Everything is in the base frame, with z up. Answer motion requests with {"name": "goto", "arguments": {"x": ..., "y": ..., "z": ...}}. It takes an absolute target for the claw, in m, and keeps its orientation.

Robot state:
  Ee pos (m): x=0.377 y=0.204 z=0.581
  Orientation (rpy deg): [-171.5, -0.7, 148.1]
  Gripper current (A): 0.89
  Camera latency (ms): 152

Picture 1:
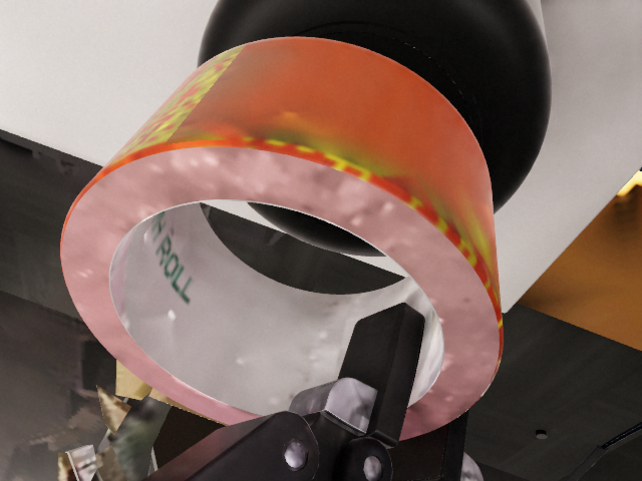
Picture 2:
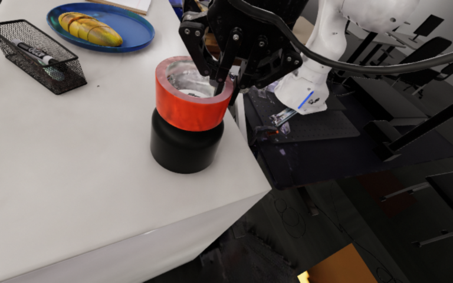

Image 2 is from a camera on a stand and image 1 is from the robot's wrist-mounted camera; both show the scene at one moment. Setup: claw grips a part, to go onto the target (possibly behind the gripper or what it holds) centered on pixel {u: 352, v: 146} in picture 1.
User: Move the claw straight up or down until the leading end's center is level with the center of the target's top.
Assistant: {"name": "goto", "arguments": {"x": 0.377, "y": 0.204, "z": 0.558}}

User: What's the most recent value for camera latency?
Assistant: 152 ms

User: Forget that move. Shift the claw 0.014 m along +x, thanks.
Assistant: {"name": "goto", "arguments": {"x": 0.391, "y": 0.204, "z": 0.581}}
